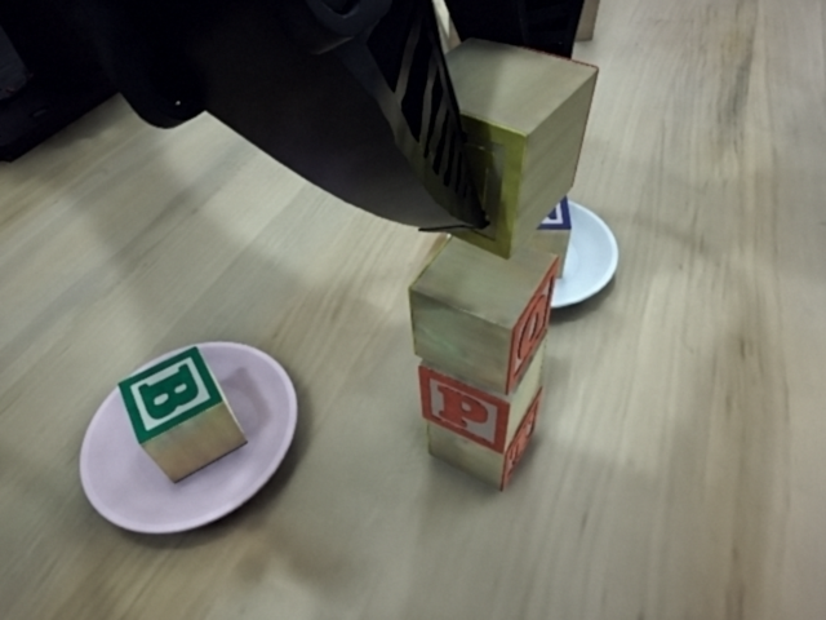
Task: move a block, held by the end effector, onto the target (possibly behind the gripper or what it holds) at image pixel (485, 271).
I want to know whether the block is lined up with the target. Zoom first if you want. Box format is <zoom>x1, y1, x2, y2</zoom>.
<zoom>340, 20, 710, 390</zoom>
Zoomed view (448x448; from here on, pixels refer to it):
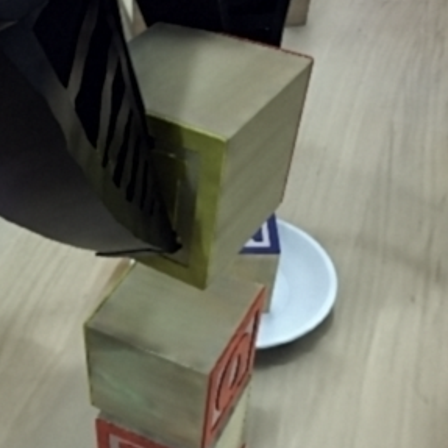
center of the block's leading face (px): (177, 218)
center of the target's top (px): (176, 304)
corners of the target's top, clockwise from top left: (145, 245), (268, 285), (213, 376), (81, 324)
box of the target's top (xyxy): [81, 245, 268, 376]
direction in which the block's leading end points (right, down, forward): [0.03, 0.66, 0.75]
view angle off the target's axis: 45.5 deg
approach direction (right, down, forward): [0.06, 0.66, 0.75]

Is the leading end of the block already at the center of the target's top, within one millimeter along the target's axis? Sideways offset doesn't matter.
no
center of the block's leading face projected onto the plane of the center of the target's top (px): (173, 303)
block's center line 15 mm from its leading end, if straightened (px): (180, 148)

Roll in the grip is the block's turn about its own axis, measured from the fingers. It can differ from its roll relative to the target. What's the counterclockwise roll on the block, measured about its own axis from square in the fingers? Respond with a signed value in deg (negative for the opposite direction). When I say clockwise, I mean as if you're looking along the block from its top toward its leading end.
-7.4

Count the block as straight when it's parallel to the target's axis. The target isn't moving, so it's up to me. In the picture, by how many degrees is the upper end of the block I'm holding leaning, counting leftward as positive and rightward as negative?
-1.9°

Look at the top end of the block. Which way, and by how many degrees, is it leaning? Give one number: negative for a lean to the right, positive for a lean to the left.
-1.9°

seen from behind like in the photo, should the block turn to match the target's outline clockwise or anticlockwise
anticlockwise

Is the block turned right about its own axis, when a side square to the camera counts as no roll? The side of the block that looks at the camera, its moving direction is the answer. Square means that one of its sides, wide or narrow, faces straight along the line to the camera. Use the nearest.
no

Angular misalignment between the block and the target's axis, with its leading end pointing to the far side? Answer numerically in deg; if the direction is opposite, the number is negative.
-0.3
